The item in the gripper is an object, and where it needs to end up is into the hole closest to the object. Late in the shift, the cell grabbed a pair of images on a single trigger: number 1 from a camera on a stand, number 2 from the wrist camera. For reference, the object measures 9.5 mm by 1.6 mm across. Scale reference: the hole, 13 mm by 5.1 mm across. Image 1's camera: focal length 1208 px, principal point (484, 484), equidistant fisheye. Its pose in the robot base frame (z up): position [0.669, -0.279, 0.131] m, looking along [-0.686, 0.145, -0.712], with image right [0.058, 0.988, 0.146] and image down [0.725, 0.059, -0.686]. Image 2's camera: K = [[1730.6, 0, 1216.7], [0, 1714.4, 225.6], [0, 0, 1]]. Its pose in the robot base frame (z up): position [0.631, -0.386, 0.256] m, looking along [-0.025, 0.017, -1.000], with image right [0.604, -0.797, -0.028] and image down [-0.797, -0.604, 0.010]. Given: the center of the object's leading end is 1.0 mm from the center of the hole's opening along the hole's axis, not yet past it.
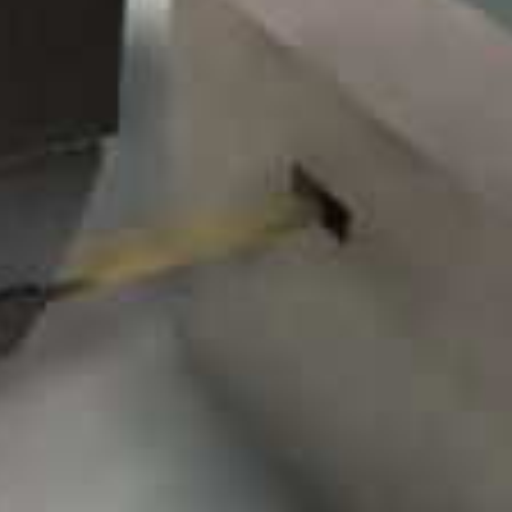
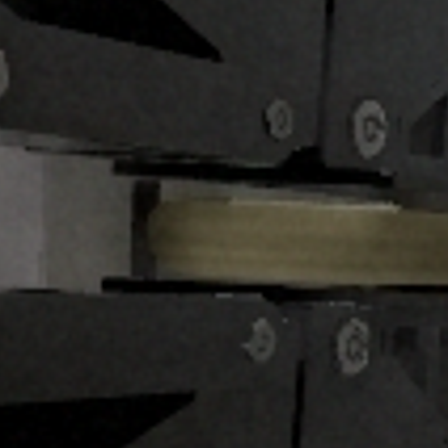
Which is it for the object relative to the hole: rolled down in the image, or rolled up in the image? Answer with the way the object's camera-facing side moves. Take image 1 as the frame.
up

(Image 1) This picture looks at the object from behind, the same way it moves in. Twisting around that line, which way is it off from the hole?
Counterclockwise.

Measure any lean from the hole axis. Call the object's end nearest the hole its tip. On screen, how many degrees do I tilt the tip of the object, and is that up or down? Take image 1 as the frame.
2°, up
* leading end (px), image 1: (313, 204)
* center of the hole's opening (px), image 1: (319, 202)
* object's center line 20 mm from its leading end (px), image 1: (162, 244)
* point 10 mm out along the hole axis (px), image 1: (246, 225)
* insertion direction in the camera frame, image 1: [0.78, -0.36, 0.51]
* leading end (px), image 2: (152, 234)
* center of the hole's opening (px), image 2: (144, 235)
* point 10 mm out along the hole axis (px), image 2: (226, 238)
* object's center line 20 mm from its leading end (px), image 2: (311, 242)
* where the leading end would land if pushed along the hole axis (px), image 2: (144, 233)
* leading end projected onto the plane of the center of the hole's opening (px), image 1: (320, 202)

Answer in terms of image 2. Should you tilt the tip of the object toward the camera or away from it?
toward

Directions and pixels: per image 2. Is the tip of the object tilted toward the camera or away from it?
away
